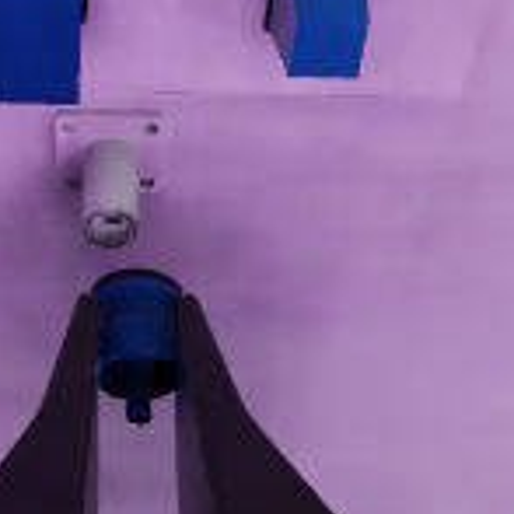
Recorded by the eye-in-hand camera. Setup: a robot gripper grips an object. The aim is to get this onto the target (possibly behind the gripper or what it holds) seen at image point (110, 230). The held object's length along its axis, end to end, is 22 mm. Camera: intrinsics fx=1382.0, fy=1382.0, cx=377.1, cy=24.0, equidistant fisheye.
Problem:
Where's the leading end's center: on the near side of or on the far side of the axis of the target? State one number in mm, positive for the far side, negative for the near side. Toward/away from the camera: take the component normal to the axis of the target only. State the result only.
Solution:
5.1

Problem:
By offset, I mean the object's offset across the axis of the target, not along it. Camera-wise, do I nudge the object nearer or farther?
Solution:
nearer

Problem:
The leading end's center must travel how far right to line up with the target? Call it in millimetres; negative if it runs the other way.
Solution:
-3.5

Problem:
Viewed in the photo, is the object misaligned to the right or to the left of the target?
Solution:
Right
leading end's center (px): [136, 295]
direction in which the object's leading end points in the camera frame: [-0.13, -0.66, 0.74]

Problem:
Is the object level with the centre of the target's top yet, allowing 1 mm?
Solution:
no
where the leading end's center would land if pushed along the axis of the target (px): [134, 251]
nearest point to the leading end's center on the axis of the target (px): [111, 274]
